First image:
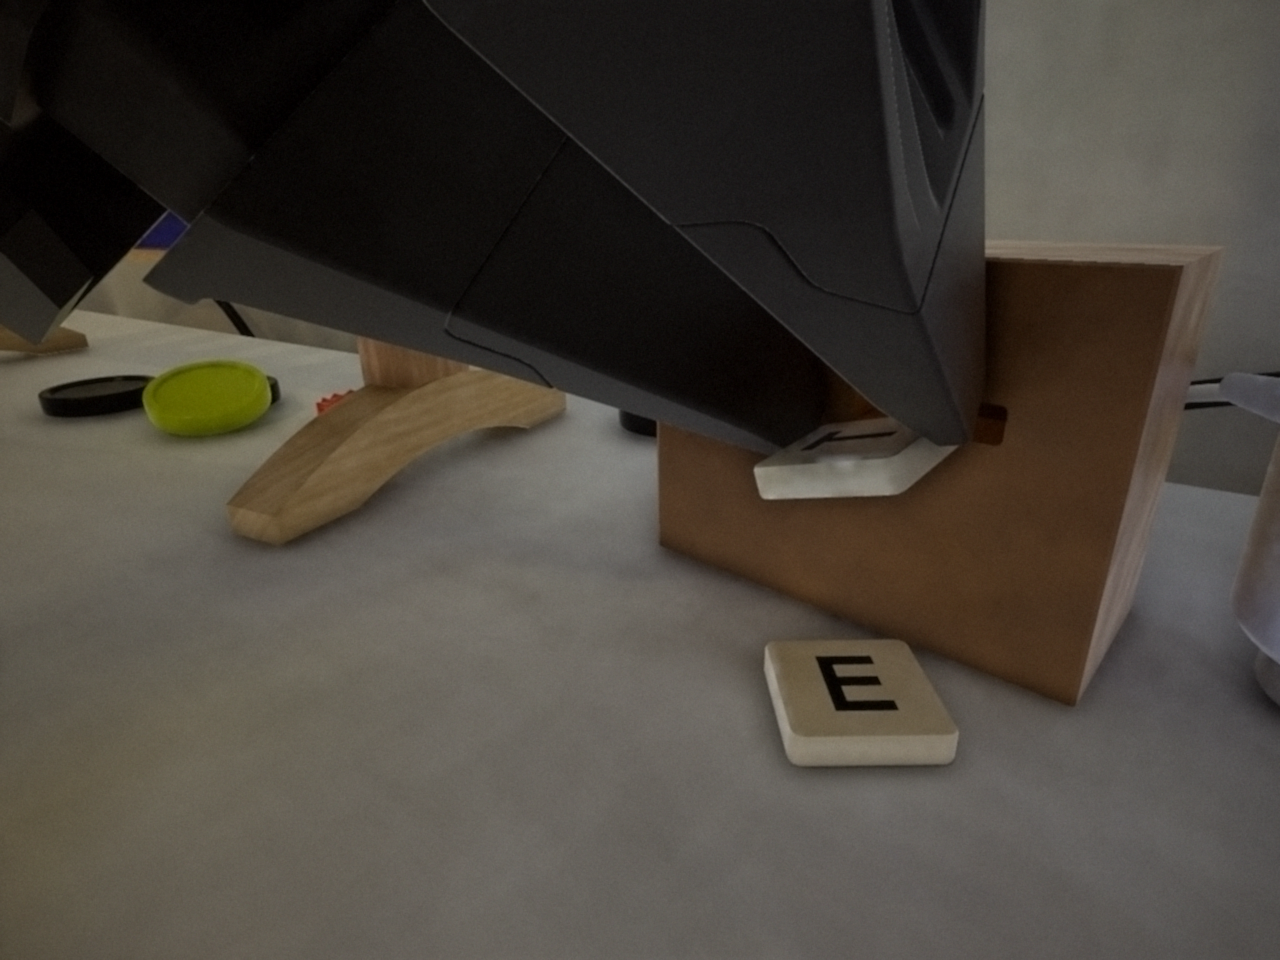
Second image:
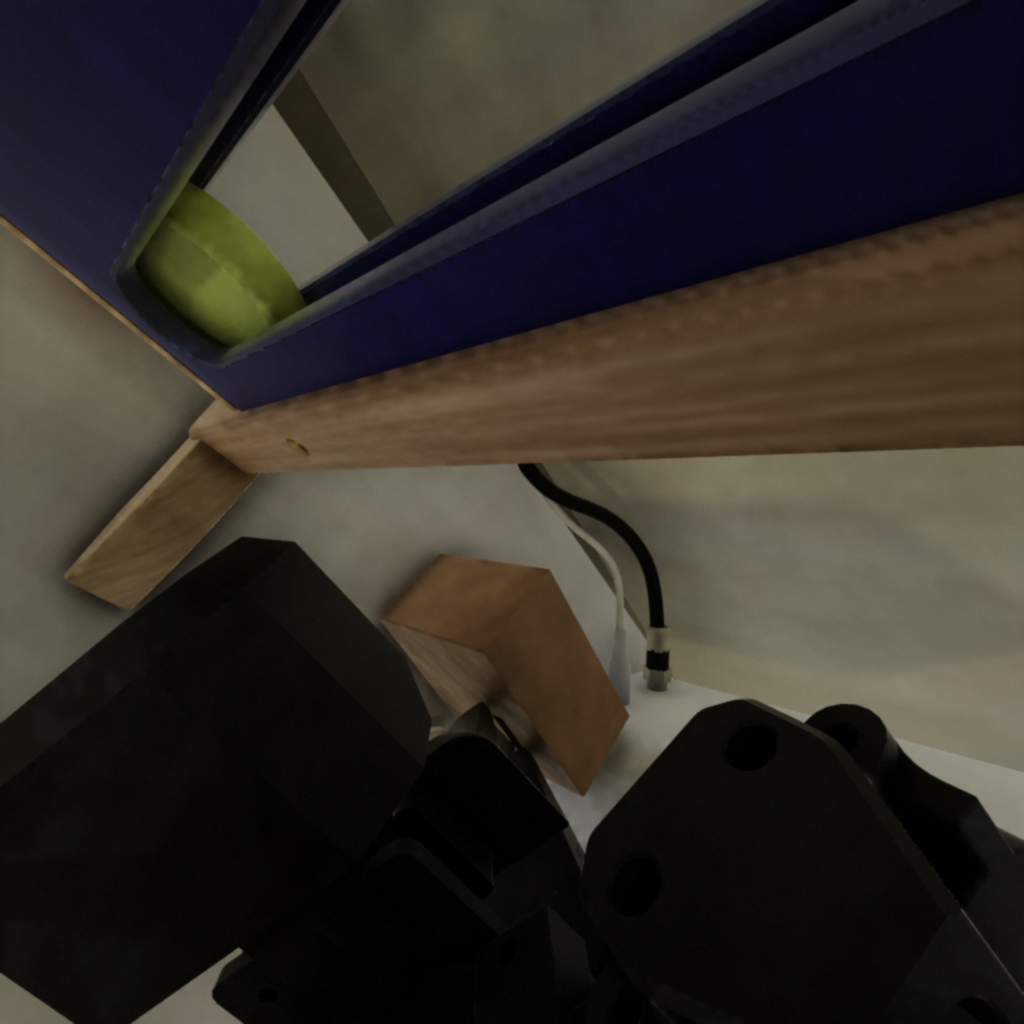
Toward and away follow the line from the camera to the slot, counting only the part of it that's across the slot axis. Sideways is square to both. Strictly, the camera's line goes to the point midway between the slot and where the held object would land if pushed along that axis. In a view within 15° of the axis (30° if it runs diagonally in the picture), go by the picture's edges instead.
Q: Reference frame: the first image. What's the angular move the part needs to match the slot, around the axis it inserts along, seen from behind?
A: 17.0 degrees clockwise

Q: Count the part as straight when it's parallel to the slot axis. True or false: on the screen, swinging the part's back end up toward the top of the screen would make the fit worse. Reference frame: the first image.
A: False

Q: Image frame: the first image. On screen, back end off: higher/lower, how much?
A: Lower, 3.5°

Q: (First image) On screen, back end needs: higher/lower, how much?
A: Higher, 3.5°

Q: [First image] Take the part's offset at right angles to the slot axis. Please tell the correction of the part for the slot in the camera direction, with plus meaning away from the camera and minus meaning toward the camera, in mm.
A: -5 mm

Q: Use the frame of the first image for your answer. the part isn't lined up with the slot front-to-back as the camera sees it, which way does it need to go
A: forward, toward the camera
